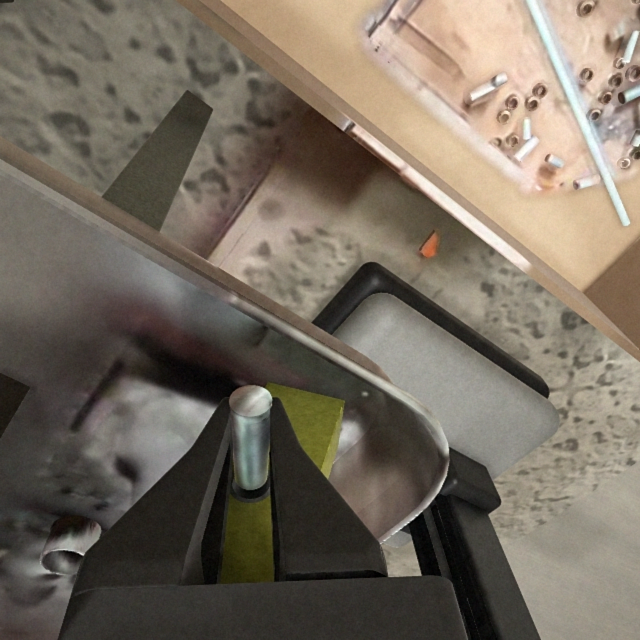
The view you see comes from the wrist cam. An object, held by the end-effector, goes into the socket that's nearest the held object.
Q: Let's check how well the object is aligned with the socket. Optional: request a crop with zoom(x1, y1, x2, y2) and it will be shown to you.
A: zoom(160, 360, 360, 560)
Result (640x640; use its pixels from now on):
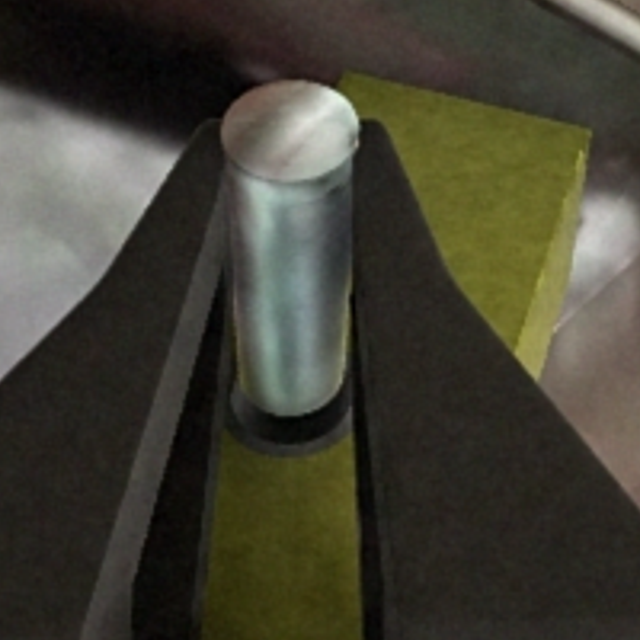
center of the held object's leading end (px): (291, 373)
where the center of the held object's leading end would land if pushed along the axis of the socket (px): (291, 416)

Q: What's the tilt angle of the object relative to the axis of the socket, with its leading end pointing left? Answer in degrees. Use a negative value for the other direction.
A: 0
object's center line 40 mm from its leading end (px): (290, 132)
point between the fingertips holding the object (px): (293, 159)
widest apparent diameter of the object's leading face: 105 px
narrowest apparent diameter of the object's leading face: 88 px
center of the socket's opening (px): (292, 393)
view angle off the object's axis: 35 degrees

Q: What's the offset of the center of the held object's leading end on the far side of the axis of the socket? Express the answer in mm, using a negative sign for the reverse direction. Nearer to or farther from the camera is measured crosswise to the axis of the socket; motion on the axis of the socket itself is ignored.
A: -3

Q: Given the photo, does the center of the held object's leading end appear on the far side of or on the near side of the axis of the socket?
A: near side
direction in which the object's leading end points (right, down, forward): [-0.08, 0.79, 0.60]

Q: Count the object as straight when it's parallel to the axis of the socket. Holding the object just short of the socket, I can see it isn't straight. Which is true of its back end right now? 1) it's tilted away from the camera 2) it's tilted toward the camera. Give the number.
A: 2

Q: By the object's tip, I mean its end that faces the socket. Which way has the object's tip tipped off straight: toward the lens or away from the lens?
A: Away from the lens, by 4°.
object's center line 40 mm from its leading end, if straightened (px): (292, 113)
